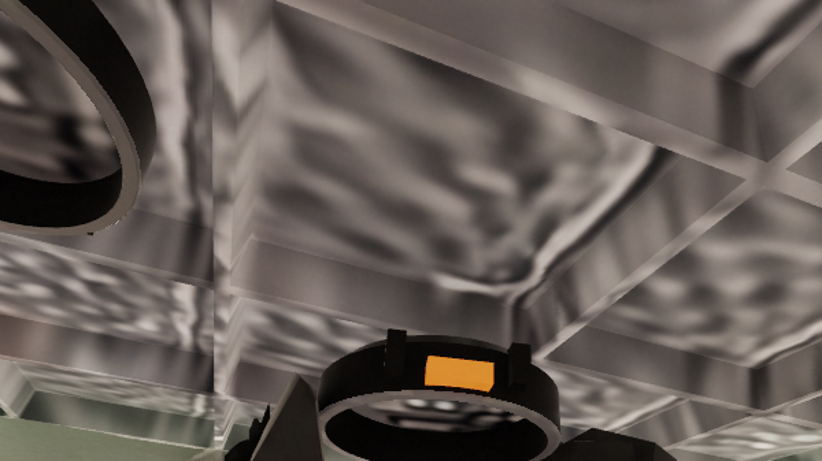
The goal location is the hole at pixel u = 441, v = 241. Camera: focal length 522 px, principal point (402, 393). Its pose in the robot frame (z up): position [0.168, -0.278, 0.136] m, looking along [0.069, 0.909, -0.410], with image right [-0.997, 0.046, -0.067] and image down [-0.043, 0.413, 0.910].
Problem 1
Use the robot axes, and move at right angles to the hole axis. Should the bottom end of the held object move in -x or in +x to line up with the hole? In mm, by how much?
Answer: 0.3 mm +x

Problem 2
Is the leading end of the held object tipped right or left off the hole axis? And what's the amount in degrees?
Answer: 0.5° right

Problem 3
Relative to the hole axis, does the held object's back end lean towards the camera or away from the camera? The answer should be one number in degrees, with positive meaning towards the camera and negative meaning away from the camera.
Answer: -0.8

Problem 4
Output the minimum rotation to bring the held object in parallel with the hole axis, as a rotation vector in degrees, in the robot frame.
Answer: [1, 0, 0]

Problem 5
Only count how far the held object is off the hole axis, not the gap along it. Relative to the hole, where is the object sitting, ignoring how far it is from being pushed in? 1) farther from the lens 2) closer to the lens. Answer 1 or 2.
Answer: 1

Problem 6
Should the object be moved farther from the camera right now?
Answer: No

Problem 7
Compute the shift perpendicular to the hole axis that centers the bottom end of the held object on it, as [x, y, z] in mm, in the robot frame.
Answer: [0.3, -28.0, 0.0]

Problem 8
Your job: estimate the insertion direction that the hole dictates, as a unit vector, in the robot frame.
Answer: [0.00, 0.00, -1.00]

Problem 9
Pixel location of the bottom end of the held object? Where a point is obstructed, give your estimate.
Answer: (437, 385)

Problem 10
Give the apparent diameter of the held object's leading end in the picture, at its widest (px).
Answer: 221

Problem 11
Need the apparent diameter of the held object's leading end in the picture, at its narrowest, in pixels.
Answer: 93

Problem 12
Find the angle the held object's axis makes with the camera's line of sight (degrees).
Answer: 65.5

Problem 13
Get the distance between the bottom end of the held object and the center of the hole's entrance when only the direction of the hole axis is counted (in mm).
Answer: 13.0

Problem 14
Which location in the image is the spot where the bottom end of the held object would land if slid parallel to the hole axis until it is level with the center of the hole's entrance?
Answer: (439, 330)

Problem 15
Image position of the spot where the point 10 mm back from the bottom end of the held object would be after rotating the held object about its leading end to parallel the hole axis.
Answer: (435, 432)

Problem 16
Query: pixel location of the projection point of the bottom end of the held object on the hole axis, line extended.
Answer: (438, 308)
